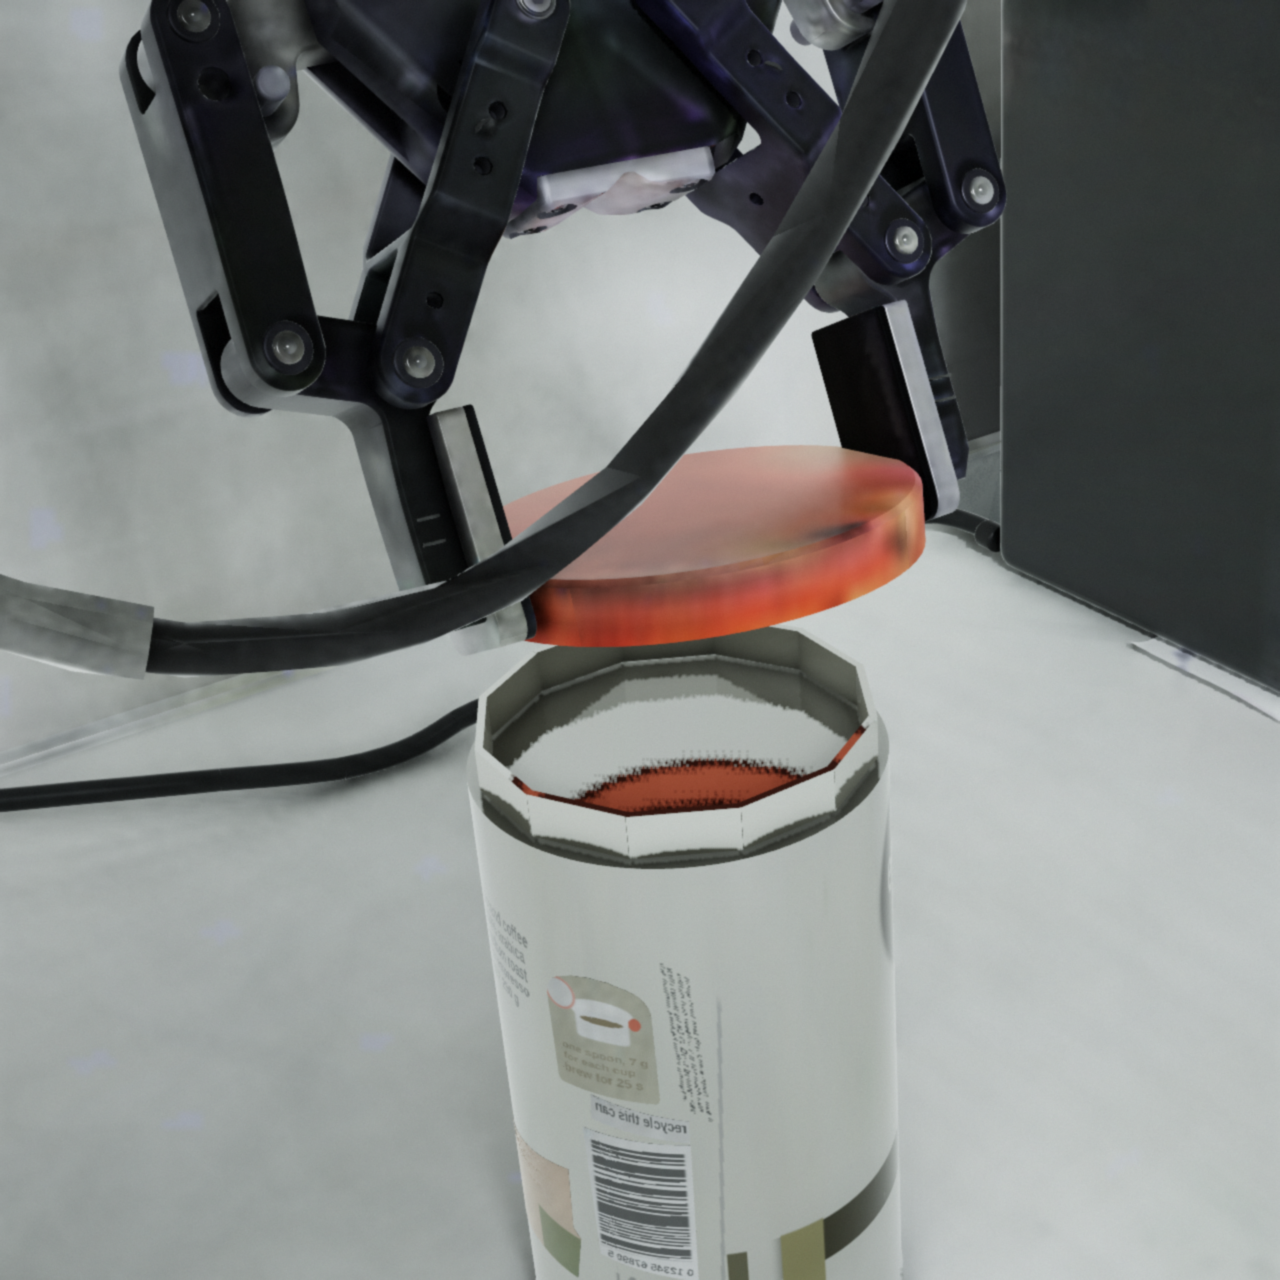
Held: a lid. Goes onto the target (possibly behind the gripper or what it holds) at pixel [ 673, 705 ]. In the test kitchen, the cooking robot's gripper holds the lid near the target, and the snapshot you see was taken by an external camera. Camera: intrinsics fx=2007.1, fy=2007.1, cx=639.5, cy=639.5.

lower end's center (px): (696, 567)
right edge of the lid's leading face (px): (924, 532)
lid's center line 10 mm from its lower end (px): (687, 509)
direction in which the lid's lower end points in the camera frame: [0.16, 0.94, 0.31]
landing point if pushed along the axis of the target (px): (705, 695)
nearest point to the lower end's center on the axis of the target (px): (662, 577)

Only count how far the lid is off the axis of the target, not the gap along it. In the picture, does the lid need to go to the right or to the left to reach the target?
It needs to go to the left.

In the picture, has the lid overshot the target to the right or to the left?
It has overshot to the right.

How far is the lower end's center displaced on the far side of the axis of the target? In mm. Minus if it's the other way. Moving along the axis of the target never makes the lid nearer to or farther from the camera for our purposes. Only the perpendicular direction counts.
2.8

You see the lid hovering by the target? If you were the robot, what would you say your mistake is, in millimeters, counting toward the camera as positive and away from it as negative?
-2.8 mm

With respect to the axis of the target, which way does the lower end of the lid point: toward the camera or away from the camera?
toward
